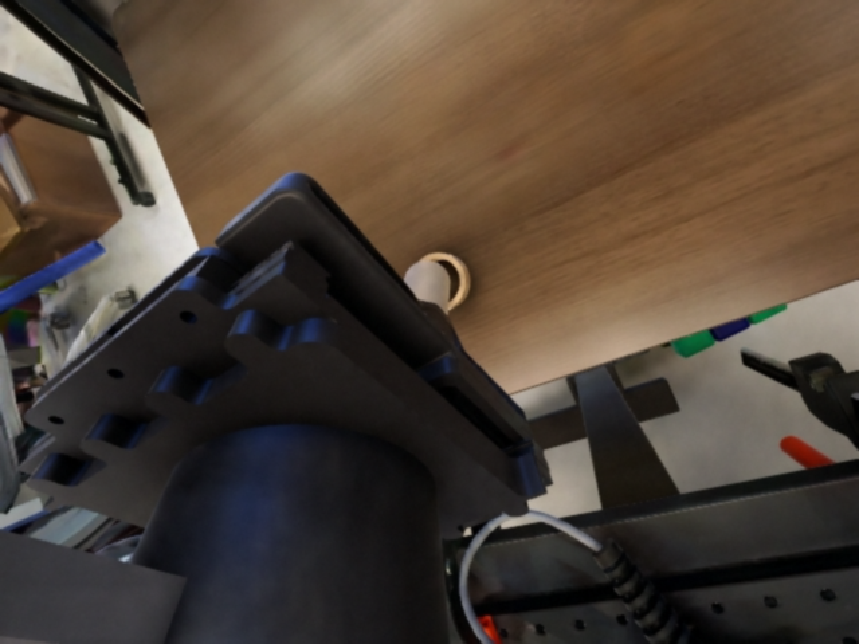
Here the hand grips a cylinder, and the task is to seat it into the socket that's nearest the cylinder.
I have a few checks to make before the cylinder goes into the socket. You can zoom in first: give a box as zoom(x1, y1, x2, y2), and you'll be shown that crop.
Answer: zoom(370, 210, 510, 350)
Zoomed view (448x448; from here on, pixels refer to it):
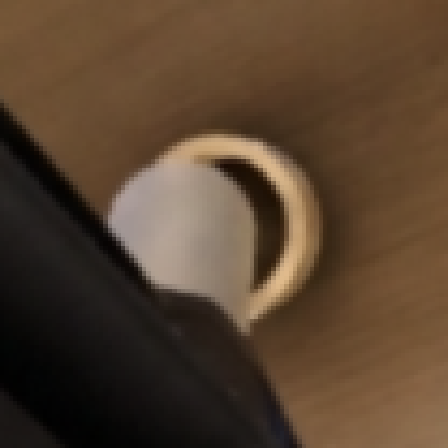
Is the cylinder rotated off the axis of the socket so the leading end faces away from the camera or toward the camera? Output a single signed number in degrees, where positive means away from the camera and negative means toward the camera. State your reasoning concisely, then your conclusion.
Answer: Leading end at (183, 229)
20 mm back along its center line: (174, 269)
If it were straight, that would be at (147, 228)
The difference has a component of 23.7 px toward the camera
At about 5.06 px/mm, that's 23.7 / 5.06 = 4.7 mm
Its rear end leans asin(4.7 / 20) = 14° that way, so its leading end points away from the camera
Answer: 14
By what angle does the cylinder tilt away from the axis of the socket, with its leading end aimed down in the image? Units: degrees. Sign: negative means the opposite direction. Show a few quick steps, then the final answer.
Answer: Leading end at (183, 229)
20 mm back along its center line: (174, 269)
If it were straight, that would be at (147, 228)
The difference has a component of 40.4 px down in the image
At about 5.4 px/mm, that's 40.4 / 5.4 = 7.5 mm
Its rear end leans asin(7.5 / 20) = 22° that way, so its leading end points up in the image
Answer: -22
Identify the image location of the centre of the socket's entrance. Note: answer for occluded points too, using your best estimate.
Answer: (214, 229)
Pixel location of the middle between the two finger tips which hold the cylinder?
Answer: (133, 375)
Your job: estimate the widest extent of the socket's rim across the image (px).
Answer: 151
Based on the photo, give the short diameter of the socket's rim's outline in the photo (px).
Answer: 141
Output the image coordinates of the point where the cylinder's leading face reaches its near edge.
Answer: (256, 223)
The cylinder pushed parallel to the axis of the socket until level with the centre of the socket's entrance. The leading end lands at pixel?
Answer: (215, 229)
